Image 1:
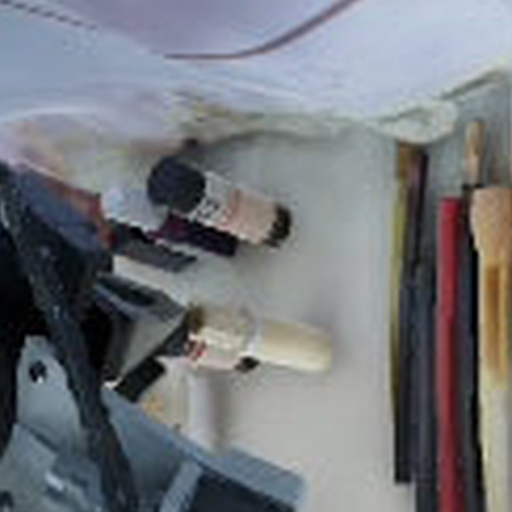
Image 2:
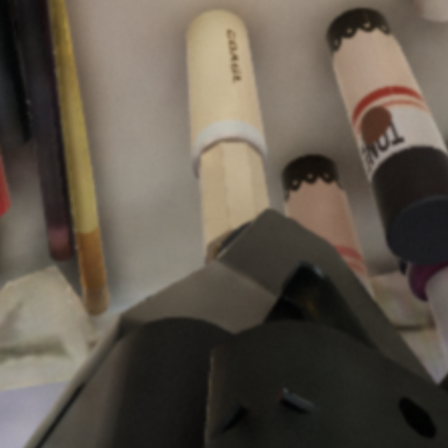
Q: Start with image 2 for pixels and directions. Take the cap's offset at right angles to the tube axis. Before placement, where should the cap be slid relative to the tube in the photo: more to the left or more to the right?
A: It should be slid more to the left.

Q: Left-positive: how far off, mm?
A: -4 mm

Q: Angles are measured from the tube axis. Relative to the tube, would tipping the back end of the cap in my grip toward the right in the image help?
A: No

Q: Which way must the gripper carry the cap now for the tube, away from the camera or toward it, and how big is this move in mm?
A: Away from the camera, 5 mm.

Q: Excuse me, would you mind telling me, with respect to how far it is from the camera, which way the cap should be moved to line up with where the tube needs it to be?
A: Farther from the camera
